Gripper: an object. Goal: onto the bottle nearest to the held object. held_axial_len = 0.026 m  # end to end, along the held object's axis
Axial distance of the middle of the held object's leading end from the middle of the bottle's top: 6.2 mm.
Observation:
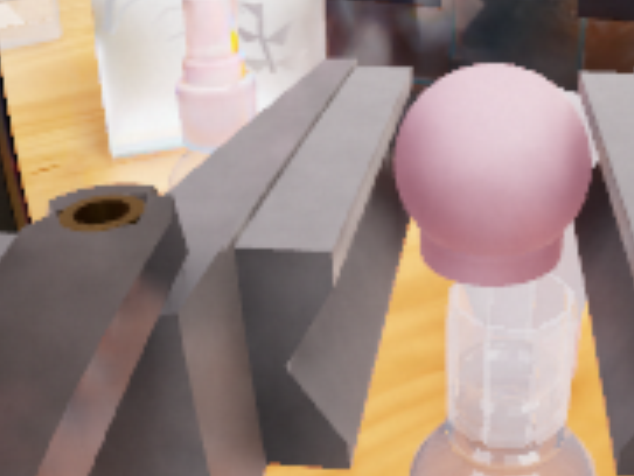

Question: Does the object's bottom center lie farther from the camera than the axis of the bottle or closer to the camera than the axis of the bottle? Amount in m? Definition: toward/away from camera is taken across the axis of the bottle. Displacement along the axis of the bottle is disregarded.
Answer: farther, 0.0015 m
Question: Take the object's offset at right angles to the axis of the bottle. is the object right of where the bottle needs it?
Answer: no
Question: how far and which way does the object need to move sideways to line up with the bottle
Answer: 3.2 mm right
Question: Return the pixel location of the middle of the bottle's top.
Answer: (512, 295)
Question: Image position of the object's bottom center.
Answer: (490, 250)
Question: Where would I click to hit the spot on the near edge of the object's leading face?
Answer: (488, 288)
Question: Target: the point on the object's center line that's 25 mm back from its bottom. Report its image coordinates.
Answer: (495, 73)
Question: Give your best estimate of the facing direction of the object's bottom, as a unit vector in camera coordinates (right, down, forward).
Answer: [-0.03, 0.92, 0.40]
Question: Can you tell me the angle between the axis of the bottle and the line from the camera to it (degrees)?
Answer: 56 degrees
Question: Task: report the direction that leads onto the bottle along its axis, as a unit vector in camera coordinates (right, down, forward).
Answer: [-0.04, 0.91, 0.42]
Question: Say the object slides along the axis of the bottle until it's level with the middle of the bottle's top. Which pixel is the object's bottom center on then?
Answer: (489, 288)
